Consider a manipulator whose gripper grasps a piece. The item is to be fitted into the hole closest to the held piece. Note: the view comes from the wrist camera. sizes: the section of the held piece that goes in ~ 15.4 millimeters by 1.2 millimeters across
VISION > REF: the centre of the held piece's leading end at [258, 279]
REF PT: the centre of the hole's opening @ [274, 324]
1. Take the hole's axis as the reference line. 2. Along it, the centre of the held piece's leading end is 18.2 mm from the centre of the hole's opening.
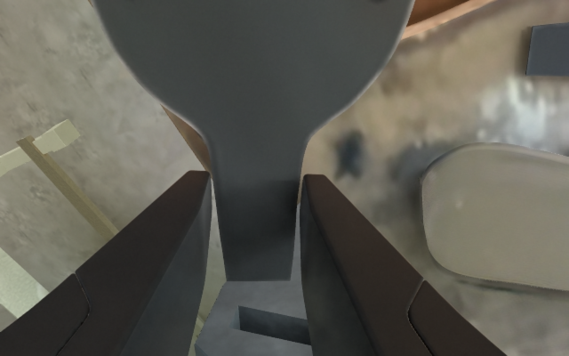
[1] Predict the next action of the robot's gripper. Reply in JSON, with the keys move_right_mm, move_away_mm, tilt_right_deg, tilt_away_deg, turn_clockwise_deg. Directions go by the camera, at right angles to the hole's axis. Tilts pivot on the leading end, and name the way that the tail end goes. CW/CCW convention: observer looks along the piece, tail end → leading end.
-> {"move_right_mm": 3.3, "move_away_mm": 1.8, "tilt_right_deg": -1, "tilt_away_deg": 1, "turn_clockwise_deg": 16}

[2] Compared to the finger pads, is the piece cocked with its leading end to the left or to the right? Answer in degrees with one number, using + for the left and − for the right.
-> -3

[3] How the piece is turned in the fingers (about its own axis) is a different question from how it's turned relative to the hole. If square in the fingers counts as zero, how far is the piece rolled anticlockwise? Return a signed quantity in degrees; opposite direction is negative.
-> 0
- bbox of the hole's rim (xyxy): [228, 305, 318, 346]
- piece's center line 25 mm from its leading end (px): [256, 189]
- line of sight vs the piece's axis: 43 degrees
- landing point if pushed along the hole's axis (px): [260, 331]
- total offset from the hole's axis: 4 mm
